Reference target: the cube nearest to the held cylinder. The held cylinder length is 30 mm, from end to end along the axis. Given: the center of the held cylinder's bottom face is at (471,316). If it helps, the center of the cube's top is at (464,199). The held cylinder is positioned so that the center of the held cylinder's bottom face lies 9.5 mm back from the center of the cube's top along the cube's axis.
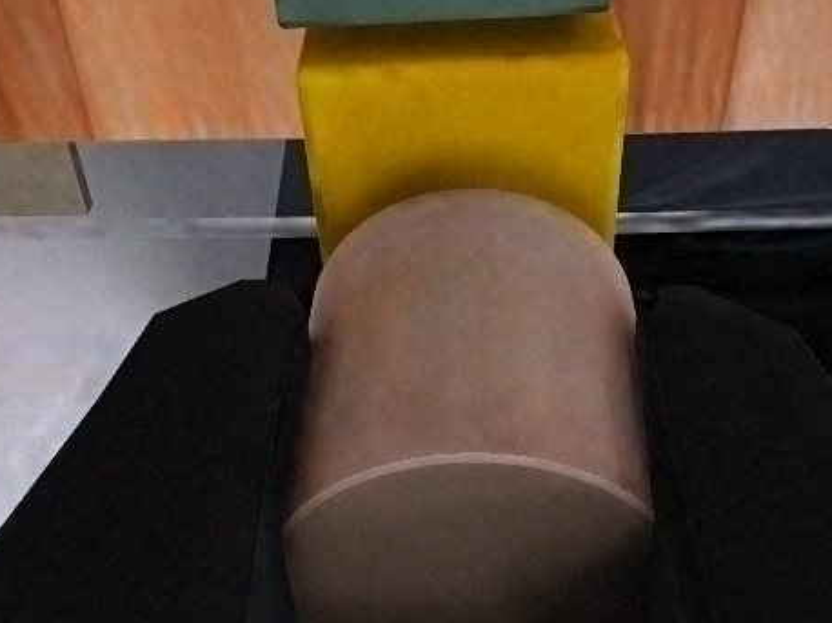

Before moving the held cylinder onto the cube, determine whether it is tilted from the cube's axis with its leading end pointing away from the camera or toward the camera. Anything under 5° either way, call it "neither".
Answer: neither
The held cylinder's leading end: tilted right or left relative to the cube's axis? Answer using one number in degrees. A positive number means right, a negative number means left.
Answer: 1
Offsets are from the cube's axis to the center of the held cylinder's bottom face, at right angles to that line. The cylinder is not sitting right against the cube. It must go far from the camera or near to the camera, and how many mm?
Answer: Near to the camera, by 7 mm.
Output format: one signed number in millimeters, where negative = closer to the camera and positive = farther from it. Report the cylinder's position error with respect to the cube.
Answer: 7
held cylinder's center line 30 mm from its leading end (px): (472,596)
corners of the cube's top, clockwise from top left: (290,69), (634,54), (611,309), (326,318)
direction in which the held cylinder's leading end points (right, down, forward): [0.04, -0.64, 0.77]
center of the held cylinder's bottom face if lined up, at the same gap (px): (467,260)
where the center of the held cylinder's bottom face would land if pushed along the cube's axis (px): (468,254)
